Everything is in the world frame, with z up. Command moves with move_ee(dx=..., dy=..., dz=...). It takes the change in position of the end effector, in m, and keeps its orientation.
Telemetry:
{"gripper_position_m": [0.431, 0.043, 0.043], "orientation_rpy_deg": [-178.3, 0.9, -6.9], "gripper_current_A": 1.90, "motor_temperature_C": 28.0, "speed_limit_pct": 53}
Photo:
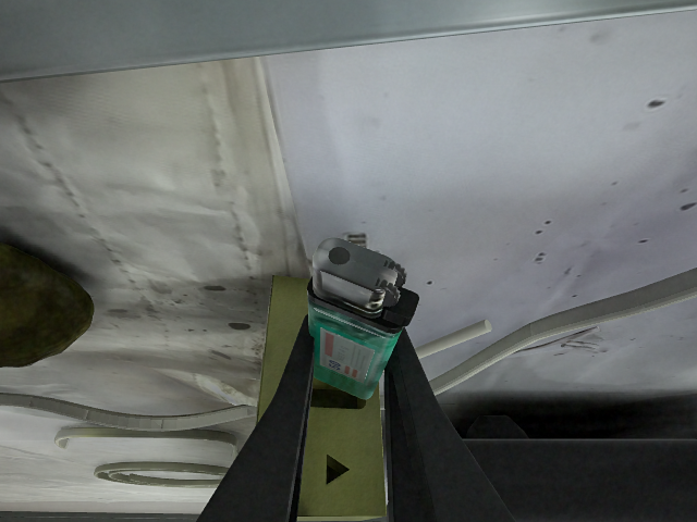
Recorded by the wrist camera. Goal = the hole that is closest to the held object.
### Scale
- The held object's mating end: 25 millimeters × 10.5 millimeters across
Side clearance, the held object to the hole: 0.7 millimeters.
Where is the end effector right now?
[0.431, 0.043, 0.043]
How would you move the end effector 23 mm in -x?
move_ee(dx=-0.023, dy=0.000, dz=0.000)
